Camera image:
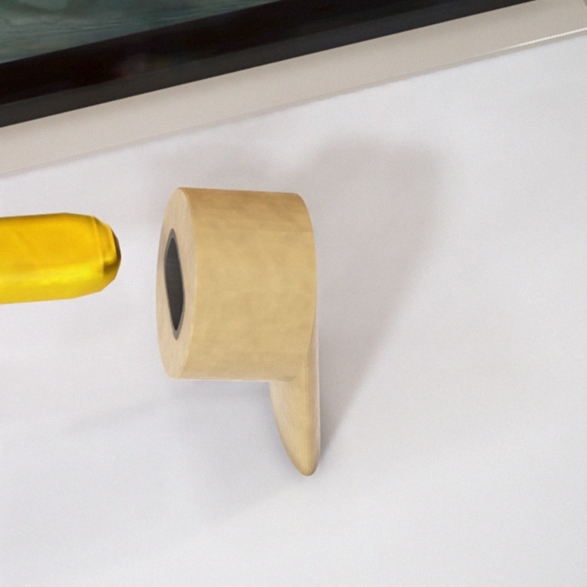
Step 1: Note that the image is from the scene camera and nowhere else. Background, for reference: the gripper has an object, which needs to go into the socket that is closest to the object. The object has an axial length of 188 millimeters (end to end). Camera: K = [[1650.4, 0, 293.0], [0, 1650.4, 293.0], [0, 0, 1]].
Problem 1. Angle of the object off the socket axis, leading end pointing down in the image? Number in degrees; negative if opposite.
-7
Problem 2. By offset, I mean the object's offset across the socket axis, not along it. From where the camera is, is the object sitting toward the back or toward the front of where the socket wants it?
front
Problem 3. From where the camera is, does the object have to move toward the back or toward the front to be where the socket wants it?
back
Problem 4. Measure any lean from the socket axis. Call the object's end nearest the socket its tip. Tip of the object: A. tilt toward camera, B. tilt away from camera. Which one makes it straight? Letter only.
B
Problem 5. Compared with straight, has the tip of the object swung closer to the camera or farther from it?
closer
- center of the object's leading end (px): (119, 251)
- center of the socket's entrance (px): (174, 283)
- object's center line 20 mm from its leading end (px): (52, 256)
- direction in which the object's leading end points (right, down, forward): [0.97, -0.09, 0.22]
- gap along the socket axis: 18.0 mm
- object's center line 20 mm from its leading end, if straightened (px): (53, 248)
